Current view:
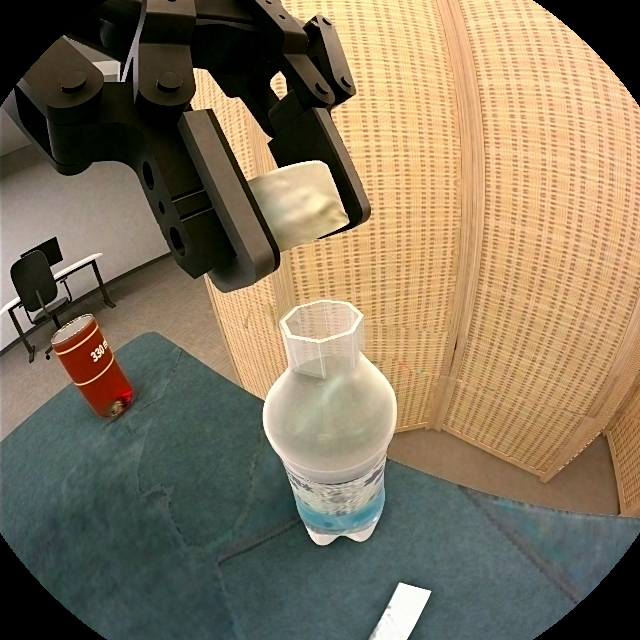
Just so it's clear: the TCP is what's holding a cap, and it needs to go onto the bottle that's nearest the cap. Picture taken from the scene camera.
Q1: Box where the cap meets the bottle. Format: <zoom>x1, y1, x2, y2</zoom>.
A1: <zoom>180, 140, 440, 400</zoom>
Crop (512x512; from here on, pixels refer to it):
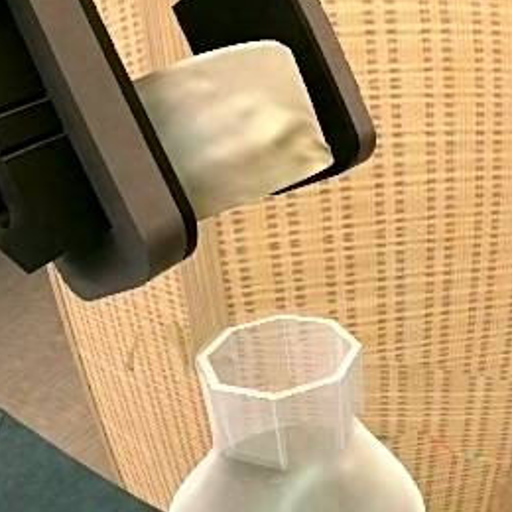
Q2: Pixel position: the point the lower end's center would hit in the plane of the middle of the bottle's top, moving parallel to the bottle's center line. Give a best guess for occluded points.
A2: (247, 361)
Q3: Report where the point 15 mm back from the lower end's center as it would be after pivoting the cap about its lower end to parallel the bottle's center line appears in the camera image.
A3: (205, 89)
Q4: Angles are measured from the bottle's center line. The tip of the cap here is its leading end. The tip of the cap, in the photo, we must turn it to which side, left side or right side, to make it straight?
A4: left
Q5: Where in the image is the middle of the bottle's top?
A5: (278, 351)
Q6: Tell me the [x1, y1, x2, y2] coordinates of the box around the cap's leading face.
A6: [112, 159, 333, 246]
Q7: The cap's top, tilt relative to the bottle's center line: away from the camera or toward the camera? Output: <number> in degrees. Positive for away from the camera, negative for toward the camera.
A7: +6
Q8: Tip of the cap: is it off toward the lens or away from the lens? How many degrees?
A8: Toward the lens, 6°
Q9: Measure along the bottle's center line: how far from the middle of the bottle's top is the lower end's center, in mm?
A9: 25.7 mm
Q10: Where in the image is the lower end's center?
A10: (221, 198)
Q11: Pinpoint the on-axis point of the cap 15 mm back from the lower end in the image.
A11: (182, 96)
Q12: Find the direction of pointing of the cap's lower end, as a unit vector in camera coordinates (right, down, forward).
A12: [0.33, 0.86, 0.40]
